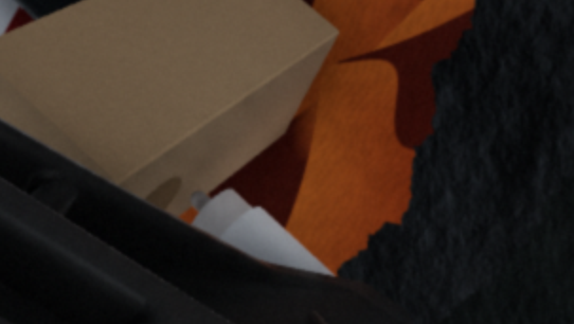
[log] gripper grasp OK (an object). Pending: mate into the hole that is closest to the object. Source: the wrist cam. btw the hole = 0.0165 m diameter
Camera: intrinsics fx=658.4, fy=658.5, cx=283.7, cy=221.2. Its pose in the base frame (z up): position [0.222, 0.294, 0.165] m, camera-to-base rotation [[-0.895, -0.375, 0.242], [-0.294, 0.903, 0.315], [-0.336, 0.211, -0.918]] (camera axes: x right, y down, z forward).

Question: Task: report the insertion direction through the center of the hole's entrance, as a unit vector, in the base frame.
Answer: [0.94, -0.34, 0.00]

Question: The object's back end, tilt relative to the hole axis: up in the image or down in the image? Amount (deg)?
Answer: down, 1°

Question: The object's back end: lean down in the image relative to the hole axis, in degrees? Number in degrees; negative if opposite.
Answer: 1

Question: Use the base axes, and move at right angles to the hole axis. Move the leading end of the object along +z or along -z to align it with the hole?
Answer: +z

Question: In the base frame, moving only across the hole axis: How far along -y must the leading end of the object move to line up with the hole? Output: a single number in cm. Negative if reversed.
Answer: -0.46

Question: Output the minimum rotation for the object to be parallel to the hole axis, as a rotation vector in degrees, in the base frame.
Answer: [-2, -5, -1]

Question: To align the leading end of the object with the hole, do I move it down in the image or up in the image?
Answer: down

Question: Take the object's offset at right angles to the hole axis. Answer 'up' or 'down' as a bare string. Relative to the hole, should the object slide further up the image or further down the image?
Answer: down

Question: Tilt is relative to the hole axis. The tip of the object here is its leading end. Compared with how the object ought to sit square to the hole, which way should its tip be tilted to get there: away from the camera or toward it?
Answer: Toward it
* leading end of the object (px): (192, 193)
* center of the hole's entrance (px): (153, 206)
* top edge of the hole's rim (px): (180, 177)
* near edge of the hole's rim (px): (144, 199)
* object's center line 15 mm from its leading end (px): (241, 240)
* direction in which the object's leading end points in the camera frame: [-0.72, -0.66, 0.22]
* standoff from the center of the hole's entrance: 0.32 cm
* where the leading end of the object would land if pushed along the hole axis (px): (182, 183)
